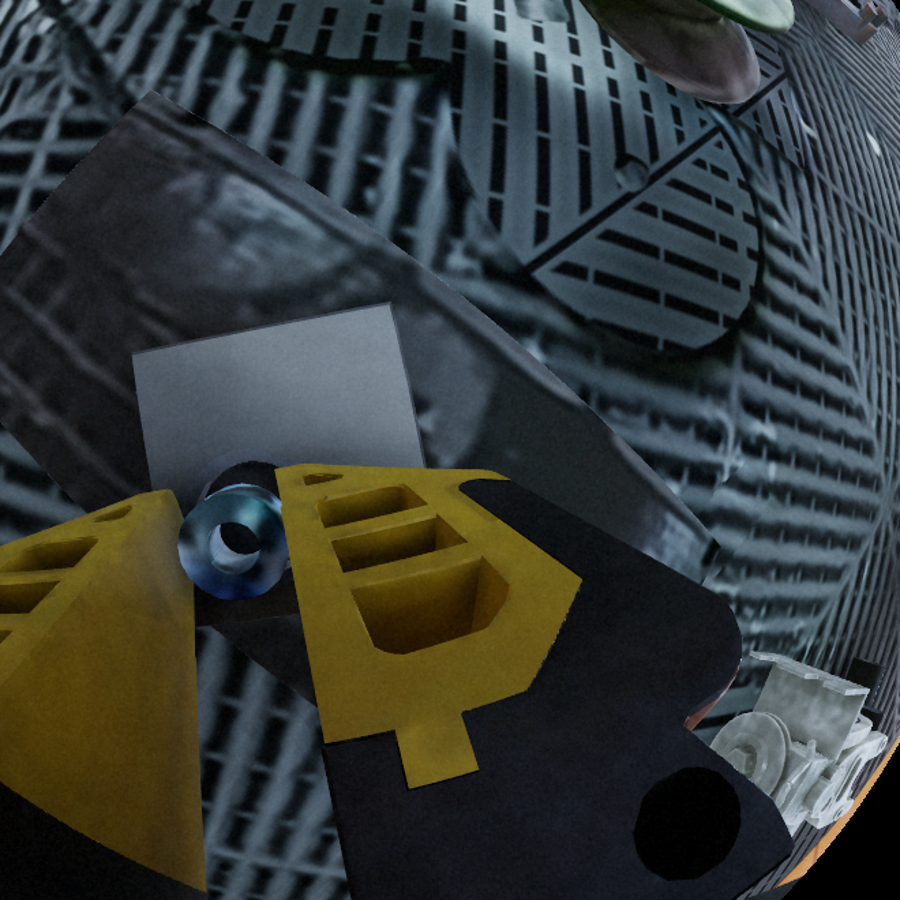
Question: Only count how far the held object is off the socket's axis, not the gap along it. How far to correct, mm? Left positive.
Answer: -1.3 mm

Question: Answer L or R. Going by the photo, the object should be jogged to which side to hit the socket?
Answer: R

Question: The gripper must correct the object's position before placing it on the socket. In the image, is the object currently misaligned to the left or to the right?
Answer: To the left

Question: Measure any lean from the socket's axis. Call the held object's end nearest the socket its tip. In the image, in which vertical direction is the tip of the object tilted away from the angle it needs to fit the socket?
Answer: Up

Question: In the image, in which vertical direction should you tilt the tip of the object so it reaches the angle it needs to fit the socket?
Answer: Down

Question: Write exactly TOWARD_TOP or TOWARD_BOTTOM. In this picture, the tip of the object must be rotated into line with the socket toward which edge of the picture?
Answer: TOWARD_BOTTOM

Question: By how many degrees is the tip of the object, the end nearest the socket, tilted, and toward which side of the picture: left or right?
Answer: 2° to the right

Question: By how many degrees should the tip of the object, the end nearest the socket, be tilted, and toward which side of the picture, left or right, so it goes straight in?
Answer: 2° to the left

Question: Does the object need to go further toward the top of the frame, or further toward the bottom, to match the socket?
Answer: Further toward the top

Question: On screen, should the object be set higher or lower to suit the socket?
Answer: higher

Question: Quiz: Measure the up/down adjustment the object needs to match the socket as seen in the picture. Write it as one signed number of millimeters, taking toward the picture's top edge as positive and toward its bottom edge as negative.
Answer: +1.2 mm
